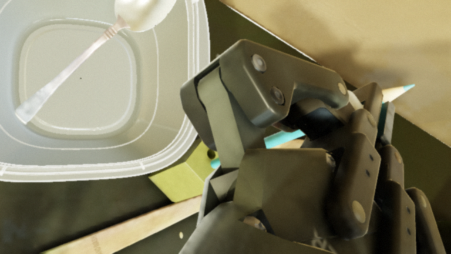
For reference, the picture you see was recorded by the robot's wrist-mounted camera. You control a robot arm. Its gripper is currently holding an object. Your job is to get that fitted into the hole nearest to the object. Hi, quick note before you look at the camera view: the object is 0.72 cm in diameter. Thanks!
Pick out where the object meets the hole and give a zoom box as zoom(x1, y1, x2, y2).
zoom(170, 110, 270, 210)
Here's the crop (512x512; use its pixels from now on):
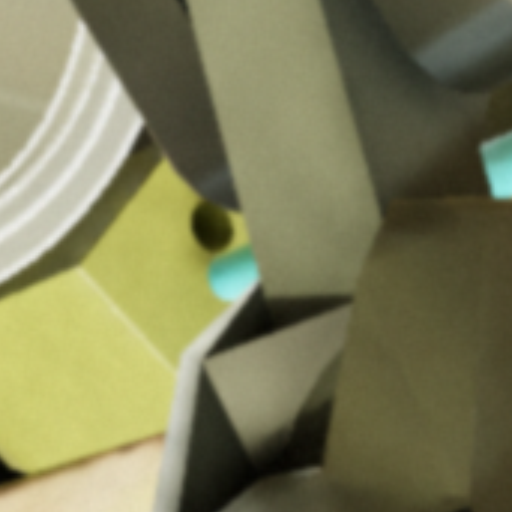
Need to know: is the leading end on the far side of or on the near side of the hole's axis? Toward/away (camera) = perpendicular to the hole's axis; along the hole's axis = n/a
near side
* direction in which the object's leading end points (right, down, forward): [-0.61, 0.30, 0.73]
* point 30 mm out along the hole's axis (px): (343, 170)
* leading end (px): (224, 278)
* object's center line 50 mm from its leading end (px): (457, 186)
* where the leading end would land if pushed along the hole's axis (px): (209, 284)
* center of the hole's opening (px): (212, 226)
